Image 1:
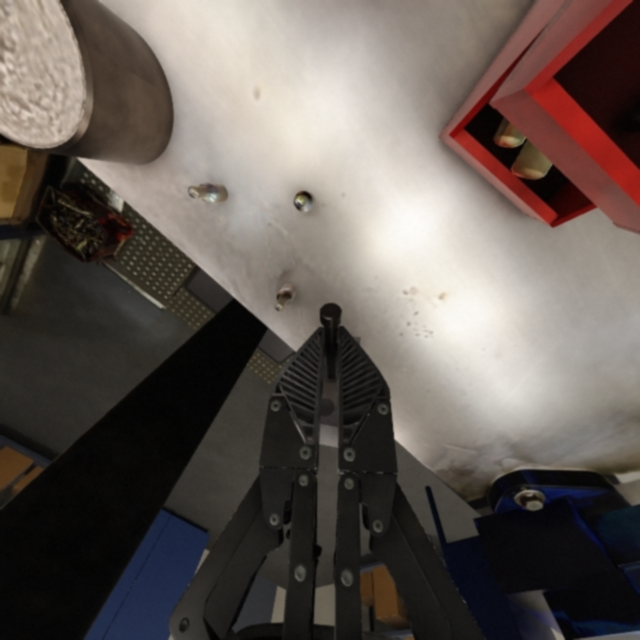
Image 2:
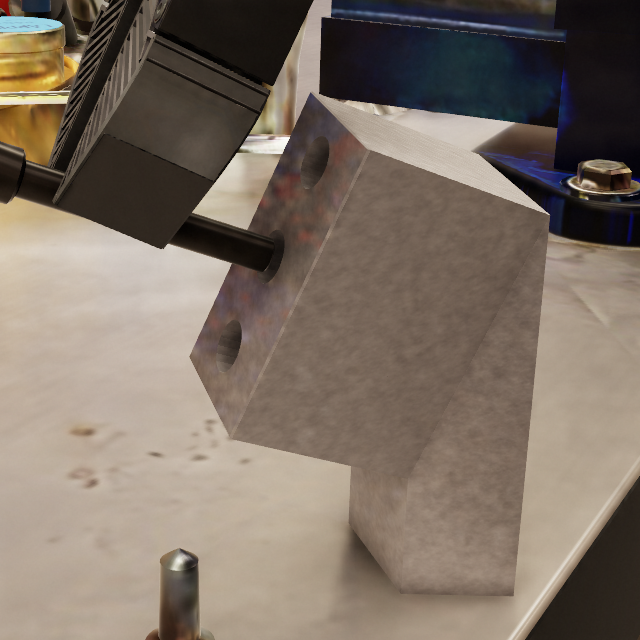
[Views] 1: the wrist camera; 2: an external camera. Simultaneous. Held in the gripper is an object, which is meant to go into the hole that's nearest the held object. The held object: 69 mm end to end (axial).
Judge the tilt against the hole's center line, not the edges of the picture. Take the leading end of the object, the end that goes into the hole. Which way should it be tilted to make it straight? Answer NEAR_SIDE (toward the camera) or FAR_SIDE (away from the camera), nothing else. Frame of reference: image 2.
FAR_SIDE

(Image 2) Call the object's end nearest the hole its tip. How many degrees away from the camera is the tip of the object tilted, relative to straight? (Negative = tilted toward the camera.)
-4°

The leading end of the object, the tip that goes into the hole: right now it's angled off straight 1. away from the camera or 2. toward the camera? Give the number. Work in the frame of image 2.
2
